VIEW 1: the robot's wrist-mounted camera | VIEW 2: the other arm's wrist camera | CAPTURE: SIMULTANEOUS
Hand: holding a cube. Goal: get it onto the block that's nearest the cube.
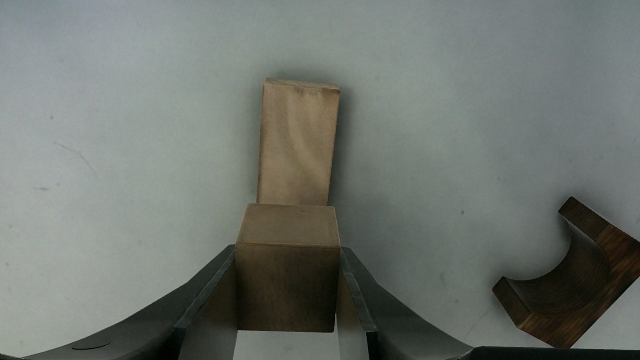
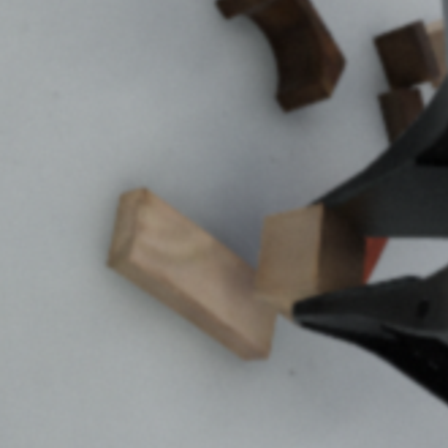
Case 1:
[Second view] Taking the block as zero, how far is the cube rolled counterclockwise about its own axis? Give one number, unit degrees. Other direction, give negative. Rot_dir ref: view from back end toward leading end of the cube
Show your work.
Across its leading end, its midline runs from (276, 312) to (285, 233)
Matched to the block, that would run from (275, 312) to (286, 233)
So it's rolled about 2° counterclockwise
So: 2
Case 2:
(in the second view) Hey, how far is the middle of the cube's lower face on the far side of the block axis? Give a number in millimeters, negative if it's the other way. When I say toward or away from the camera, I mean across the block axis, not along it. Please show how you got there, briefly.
The second view: leading end at (281, 272), block at (212, 276)
The first view: leading end at (289, 242), block at (292, 193)
Let g be the gap along the axis, d the offset away from the second view's camera, and s the offset downward in the second view
s ≈ 2.7 mm
In the second view it looks 27.8 mm out along the axis: 0.76 g + 0.65 d = 27.8
In the first view it looks 17.5 mm out along the axis: 0.39 g + 0.82 d + 0.43 s = 17.5
Solving: g = 32.9 mm, d = 4.3 mm
So: 4.3
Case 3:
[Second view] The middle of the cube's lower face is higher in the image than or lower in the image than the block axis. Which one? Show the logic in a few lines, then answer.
Leading end at (281, 272), block at (212, 276)
Gap along the axis ≈ 33.0 mm
Pushed straight on, it lands at (220, 282)
Its miss has a component of 7.2 px toward the bottom of the picture
Scale that way ≈ 2.68 px/mm
Offset = 7.2 / 2.68 = 2.7 mm
So: lower
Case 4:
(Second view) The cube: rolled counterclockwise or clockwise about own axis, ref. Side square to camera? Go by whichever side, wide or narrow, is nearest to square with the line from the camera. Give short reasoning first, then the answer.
Across its leading end, its midline runs from (276, 312) to (285, 233)
Square to the camera, that would run from (287, 315) to (274, 229)
So it's rolled about 28° clockwise
So: clockwise
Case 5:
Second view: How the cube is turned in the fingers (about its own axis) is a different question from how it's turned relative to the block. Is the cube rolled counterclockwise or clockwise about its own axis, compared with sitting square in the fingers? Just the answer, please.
clockwise
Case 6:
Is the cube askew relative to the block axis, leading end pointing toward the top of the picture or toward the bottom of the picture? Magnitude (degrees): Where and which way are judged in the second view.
0°
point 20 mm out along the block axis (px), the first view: (291, 214)
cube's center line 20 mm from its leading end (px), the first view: (287, 272)
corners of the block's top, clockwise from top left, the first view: (262, 82), (341, 89), (317, 287), (251, 282)
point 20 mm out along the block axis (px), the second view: (248, 270)
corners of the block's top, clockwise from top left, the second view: (144, 185), (281, 289), (269, 360), (130, 261)
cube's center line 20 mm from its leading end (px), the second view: (321, 266)
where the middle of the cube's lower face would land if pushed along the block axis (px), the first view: (291, 204)
